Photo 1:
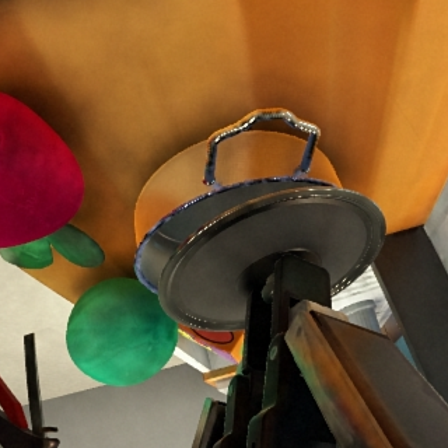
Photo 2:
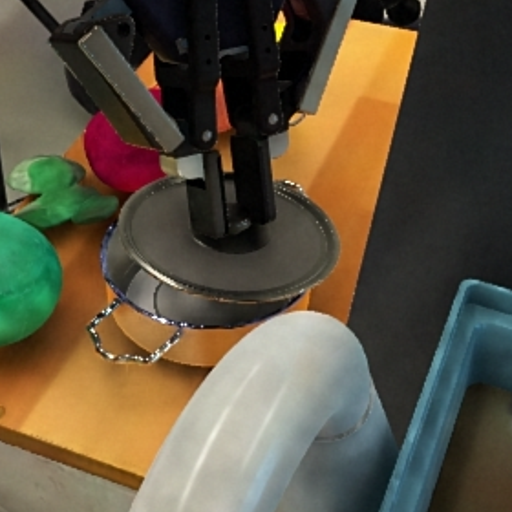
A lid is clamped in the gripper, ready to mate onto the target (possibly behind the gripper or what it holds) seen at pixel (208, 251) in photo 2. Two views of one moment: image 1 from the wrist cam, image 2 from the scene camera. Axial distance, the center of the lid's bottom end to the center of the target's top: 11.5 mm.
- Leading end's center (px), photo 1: (276, 269)
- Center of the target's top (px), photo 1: (250, 253)
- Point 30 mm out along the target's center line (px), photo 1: (268, 317)
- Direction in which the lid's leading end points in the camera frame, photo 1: [-0.33, -0.82, 0.46]
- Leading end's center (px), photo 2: (228, 234)
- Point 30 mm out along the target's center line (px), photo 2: (210, 199)
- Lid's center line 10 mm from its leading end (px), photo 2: (231, 216)
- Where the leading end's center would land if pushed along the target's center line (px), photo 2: (227, 254)
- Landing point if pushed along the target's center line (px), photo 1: (268, 246)

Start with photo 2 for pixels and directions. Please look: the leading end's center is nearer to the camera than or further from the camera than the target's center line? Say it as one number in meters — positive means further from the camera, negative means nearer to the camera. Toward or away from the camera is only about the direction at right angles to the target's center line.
-0.001

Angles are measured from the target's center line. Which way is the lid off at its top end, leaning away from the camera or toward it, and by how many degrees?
Away from the camera, 4.7°

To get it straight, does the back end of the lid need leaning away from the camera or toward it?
Toward the camera

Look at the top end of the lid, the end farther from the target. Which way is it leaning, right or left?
Right

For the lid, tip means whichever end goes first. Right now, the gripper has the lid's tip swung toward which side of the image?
Left
